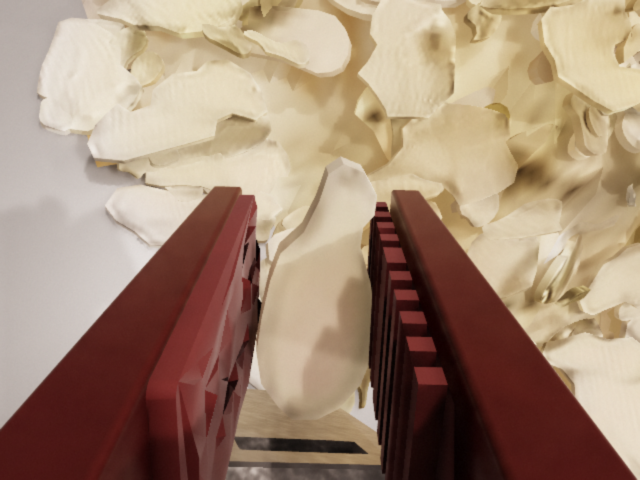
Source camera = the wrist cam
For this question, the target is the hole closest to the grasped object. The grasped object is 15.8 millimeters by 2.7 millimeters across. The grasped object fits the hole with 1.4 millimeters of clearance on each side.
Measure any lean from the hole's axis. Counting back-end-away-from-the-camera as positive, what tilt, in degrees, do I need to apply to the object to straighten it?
19 degrees

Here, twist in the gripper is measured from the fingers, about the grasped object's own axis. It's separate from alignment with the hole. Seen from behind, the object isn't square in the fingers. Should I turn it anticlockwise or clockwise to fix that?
clockwise

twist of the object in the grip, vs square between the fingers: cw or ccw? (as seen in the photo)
ccw

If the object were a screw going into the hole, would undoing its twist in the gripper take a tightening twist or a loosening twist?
It would take a tightening twist of 14 degrees.

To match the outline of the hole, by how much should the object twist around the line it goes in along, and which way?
Anticlockwise, 5°.
